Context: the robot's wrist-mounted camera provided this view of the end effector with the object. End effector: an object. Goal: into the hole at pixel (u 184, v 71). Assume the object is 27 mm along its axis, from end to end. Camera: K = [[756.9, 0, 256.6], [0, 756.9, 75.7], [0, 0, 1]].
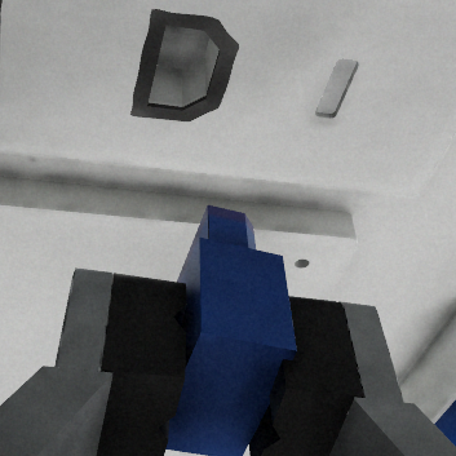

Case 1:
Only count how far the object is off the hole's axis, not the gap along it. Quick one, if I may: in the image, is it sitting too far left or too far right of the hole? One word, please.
right
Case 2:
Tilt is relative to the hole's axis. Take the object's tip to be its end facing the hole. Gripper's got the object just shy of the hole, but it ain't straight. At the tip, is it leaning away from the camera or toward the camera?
Away
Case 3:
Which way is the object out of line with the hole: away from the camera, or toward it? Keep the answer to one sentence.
It is out of line away from the camera.
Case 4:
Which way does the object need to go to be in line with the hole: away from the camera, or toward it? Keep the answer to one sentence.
It needs to go toward the camera.
